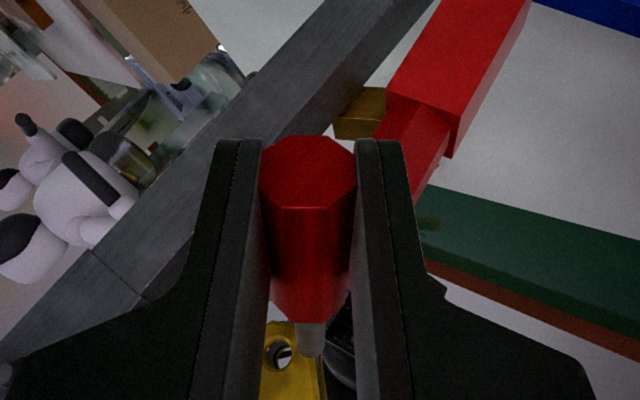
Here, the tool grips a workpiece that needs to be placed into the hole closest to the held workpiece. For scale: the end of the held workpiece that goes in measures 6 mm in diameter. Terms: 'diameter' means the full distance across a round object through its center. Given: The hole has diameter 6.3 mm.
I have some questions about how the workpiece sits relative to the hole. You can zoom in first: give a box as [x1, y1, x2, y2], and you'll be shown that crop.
[210, 230, 380, 400]
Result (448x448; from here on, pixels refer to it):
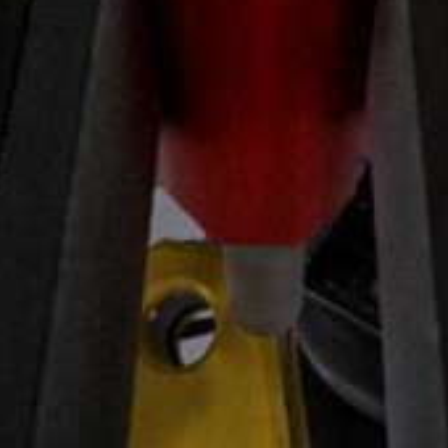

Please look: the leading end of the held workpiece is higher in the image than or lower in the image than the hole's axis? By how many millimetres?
0.6 mm higher

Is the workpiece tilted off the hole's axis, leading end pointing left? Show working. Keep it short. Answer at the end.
Leading end at [265, 311]
30 mm back along its center line: [260, 128]
If it were straight, that would be at [187, 232]
The difference has a component of 67.1 px right
At about 16.33 px/mm, that's 67.1 / 16.33 = 4.1 mm
Its tail end leans asin(4.1 / 30) = 8° that way, so its leading end points left
Answer: yes

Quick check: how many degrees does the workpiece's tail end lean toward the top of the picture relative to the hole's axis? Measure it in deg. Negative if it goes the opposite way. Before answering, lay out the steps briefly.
Leading end at [265, 311]
30 mm back along its center line: [260, 128]
If it were straight, that would be at [187, 232]
The difference has a component of 106.1 px toward the top of the picture
At about 16.44 px/mm, that's 106.1 / 16.44 = 6.5 mm
Its tail end leans asin(6.5 / 30) = 13° that way, so its leading end points toward the bottom of the picture
Answer: 13

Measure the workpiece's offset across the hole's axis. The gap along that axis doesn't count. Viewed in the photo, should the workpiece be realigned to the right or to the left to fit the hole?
Left

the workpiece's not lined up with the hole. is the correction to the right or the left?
to the left
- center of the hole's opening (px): [176, 325]
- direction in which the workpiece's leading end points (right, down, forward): [-0.01, 0.64, 0.77]
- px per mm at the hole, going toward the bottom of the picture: 12.5
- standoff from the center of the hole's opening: 2.7 mm
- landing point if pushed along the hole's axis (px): [270, 316]
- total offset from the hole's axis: 8.0 mm
